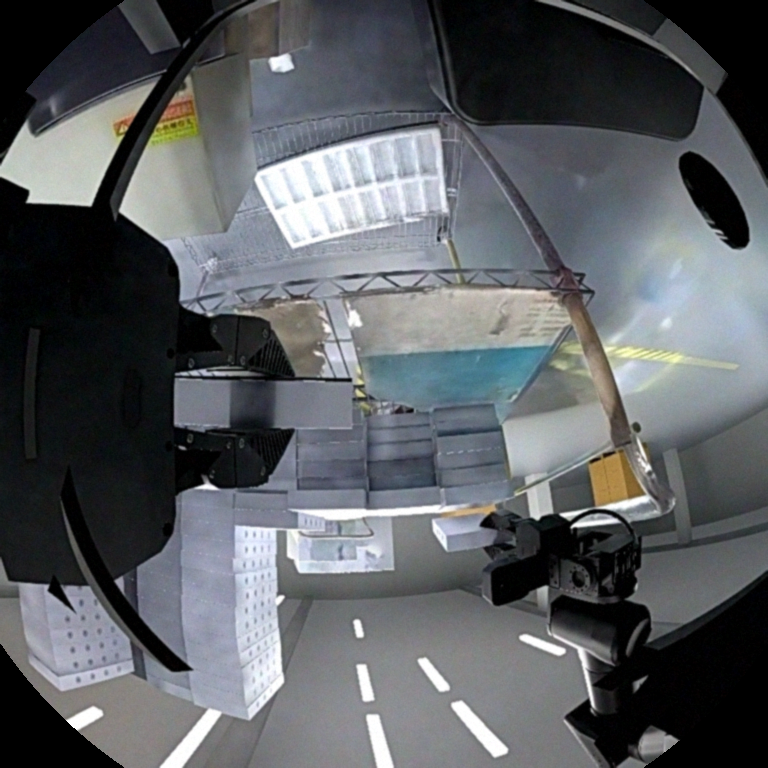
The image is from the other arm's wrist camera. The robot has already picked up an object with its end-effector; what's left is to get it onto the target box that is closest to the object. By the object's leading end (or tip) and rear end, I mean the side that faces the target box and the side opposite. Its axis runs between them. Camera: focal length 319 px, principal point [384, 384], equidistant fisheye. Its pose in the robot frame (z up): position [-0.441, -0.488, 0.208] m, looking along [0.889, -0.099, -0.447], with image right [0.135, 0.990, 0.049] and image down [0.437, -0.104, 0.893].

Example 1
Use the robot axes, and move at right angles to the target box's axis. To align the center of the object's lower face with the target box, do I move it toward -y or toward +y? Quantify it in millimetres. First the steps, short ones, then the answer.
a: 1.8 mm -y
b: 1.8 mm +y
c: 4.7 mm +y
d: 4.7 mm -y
Move to the right ≈ 8.1 mm, along [-0.12, 0.99, 0.00]
Move away from the viewer ≈ -27.6 mm, along [0.99, 0.12, 0.00]
y: 8.1 × 0.99 + -27.6 × 0.12 = 4.7 mm
So: c
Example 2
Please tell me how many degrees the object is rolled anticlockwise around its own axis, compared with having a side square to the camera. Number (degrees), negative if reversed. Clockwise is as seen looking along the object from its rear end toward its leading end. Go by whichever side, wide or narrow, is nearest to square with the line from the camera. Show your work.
Across its leading end, its midline runs from [438, 526] to [494, 517]
Square to the camera, that would run from [437, 524] to [495, 518]
So it's rolled about 12° clockwise
So: -12
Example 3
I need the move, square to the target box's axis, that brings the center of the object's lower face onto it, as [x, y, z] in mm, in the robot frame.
[-28.4, 4.7, 0.0]
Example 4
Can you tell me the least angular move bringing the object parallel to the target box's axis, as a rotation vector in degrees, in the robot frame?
[0, -11, 0]
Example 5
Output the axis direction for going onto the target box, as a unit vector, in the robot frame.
[0.00, 0.00, -1.00]
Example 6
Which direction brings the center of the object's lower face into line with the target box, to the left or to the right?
Right
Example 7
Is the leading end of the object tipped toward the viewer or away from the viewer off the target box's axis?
Toward
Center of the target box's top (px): [469, 506]
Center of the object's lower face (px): [466, 522]
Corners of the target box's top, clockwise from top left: [434, 513], [445, 506], [515, 497], [486, 507]
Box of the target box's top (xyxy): [434, 497, 515, 513]
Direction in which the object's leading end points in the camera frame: [-0.08, -0.96, 0.27]
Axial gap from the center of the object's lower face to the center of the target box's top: 27.8 mm
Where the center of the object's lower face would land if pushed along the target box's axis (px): [465, 508]
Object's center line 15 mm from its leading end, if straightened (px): [467, 529]
